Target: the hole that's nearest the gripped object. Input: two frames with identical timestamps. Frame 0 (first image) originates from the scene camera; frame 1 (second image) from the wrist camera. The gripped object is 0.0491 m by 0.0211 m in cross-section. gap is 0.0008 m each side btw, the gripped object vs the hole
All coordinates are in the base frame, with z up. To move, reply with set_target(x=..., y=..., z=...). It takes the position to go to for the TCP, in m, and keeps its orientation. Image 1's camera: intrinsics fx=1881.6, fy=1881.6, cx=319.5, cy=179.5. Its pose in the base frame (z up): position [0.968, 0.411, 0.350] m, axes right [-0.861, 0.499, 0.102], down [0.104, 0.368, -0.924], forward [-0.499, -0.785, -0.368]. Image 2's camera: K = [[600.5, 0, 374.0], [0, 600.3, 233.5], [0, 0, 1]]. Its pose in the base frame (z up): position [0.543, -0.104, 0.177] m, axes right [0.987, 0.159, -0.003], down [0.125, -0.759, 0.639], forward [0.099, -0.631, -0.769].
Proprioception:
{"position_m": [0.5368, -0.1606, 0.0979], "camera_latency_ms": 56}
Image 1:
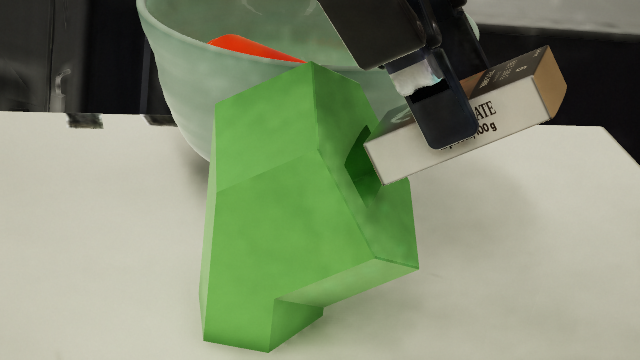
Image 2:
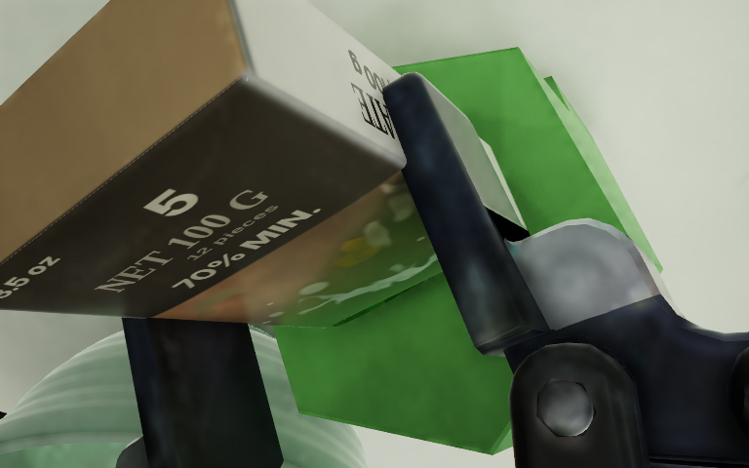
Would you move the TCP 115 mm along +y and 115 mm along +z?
set_target(x=0.5368, y=-0.0456, z=0.2129)
